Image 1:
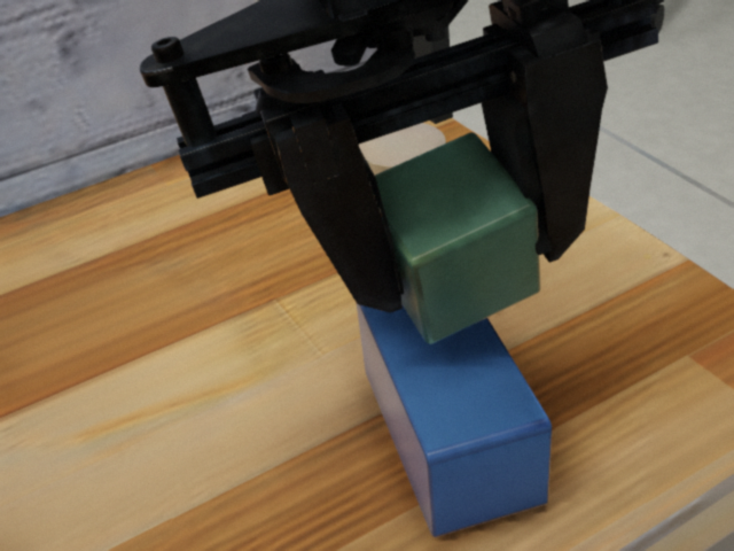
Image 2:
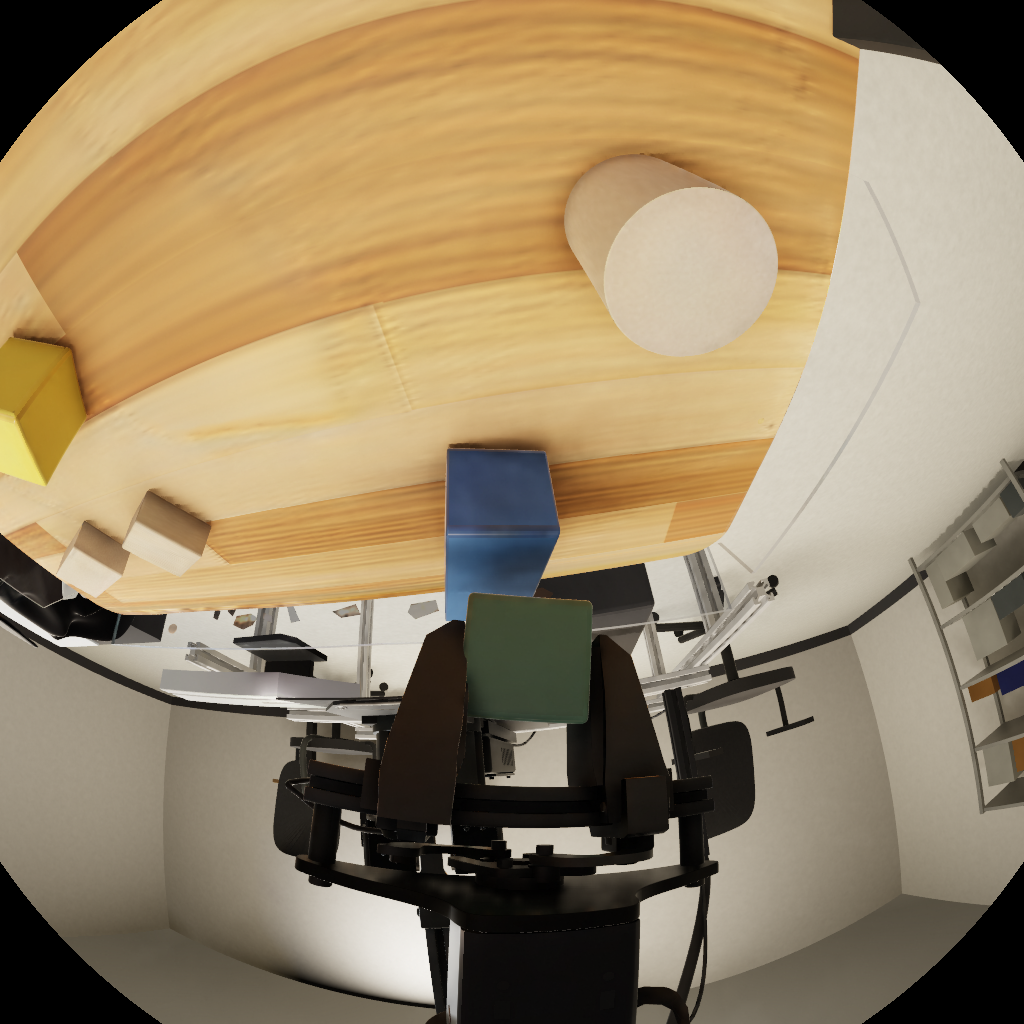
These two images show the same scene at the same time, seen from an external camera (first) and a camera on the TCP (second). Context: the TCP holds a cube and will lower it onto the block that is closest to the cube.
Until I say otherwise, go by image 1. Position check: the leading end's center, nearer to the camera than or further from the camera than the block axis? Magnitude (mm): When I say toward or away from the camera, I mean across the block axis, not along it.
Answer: further, 12.9 mm
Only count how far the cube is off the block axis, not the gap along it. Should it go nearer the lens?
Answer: Yes
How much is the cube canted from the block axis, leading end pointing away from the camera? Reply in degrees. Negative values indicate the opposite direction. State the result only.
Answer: 14
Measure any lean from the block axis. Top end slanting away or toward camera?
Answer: toward
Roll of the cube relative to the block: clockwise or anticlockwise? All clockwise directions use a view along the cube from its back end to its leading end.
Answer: anticlockwise
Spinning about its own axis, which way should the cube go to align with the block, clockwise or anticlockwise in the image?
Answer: It should go clockwise.
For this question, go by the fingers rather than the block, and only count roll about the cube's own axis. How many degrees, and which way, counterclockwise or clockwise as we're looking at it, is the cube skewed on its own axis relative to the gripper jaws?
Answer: 7 degrees counterclockwise
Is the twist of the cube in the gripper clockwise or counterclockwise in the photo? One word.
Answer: counterclockwise
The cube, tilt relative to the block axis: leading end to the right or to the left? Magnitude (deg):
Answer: right, 4°
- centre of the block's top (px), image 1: (444, 351)
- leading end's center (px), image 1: (457, 278)
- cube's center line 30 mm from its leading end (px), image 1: (444, 194)
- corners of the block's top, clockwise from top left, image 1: (353, 293), (458, 267), (553, 422), (426, 459)
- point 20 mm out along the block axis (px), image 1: (440, 286)
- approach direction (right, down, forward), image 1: [0.10, 0.79, 0.61]
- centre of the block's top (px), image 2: (492, 586)
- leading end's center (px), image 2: (528, 608)
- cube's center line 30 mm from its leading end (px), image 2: (520, 718)
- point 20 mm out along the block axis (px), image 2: (497, 649)
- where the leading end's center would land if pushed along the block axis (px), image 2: (523, 569)
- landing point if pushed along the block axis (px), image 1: (458, 316)
